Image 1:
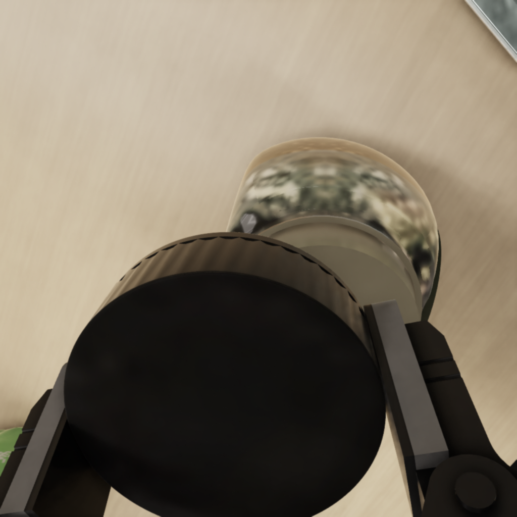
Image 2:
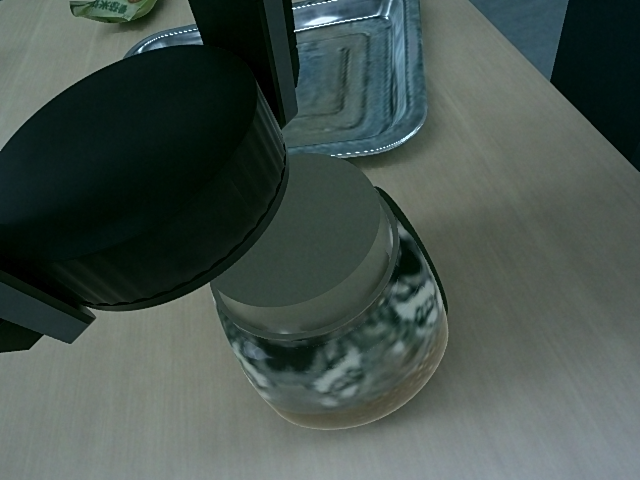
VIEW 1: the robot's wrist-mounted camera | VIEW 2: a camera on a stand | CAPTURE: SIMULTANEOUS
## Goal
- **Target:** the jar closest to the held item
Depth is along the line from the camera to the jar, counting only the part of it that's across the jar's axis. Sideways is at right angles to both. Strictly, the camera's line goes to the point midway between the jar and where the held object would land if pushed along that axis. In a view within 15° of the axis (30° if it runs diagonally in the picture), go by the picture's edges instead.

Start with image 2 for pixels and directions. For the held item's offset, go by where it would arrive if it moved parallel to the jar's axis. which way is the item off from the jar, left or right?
left
